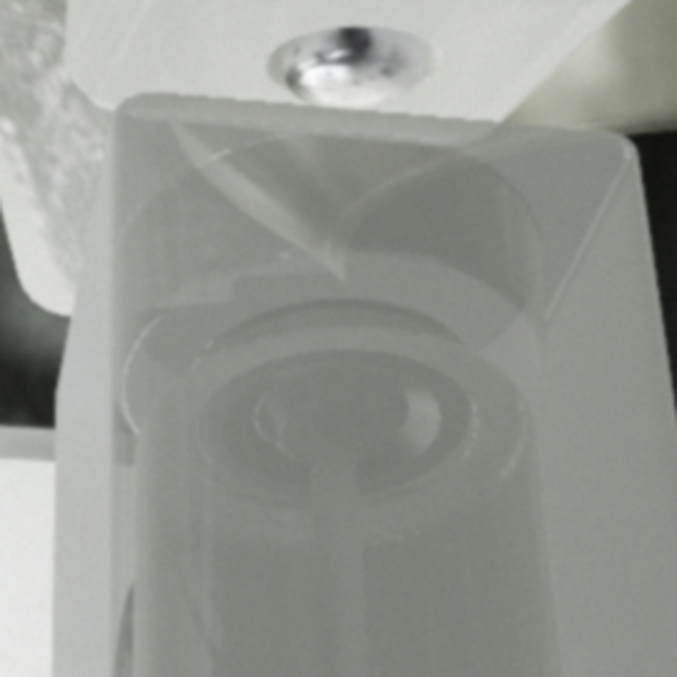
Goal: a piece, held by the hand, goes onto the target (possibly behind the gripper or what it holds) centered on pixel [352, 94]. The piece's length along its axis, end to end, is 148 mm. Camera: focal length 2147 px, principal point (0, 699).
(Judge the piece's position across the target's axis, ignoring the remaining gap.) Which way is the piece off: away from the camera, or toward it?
away

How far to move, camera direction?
6.8 mm toward the camera.

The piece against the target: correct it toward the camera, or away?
toward the camera

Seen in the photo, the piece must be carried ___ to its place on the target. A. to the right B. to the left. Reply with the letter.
A

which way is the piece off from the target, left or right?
left

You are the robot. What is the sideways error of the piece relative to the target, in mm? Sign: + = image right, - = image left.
-2.6 mm

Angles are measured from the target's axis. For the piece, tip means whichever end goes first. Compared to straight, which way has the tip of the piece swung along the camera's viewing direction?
Away from the camera

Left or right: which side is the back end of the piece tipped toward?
Right
